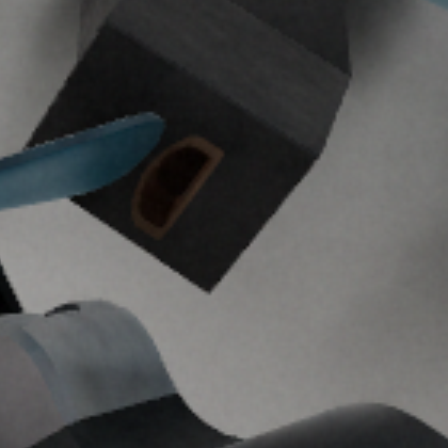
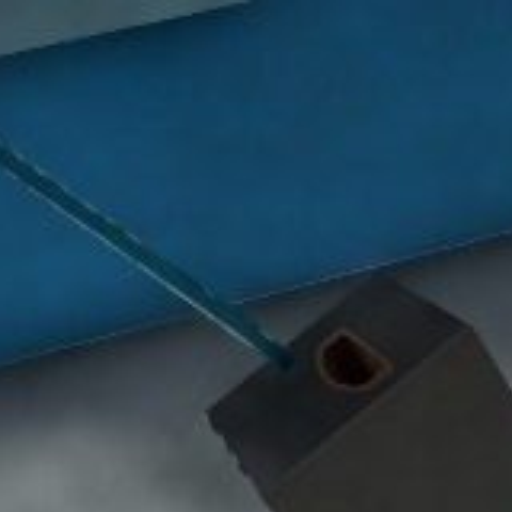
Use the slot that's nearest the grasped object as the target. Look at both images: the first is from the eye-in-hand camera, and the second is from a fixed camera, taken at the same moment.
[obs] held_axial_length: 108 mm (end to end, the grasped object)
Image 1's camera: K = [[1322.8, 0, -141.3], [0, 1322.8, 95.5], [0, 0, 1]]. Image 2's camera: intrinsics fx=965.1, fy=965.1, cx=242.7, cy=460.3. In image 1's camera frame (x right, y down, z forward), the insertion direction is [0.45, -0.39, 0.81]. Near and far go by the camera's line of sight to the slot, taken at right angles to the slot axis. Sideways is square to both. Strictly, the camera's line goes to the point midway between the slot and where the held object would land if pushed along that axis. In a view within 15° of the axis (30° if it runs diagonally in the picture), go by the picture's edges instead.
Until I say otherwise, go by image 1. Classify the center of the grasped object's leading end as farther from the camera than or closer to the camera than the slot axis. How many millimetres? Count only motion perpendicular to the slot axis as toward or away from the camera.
6.4 mm closer
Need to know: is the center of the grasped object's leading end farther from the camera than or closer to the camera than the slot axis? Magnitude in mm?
6.4 mm closer
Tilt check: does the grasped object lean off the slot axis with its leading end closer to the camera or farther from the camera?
Farther
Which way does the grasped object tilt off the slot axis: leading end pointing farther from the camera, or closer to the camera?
Farther
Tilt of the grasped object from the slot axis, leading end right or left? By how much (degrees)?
17° right
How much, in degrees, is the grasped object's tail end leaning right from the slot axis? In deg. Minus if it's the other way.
-17
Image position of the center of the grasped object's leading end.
(150,139)
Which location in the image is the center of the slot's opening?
(169,183)
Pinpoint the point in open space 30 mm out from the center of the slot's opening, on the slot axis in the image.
(111,281)
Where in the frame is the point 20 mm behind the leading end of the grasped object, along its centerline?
(86,154)
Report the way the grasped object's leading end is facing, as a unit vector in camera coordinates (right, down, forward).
[0.61, -0.08, 0.79]
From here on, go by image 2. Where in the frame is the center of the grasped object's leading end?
(290,363)
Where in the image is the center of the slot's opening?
(346,363)
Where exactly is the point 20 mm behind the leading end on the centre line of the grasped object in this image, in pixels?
(179,290)
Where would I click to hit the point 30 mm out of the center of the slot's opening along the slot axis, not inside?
(229,200)
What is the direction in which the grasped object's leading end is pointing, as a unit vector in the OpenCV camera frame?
[0.81, 0.49, 0.33]
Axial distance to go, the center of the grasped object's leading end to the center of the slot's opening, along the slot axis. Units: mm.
2.6 mm
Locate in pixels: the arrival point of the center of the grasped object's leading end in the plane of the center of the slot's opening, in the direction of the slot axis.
(299,375)
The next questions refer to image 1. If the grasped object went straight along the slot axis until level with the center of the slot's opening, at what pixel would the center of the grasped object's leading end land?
(154,132)
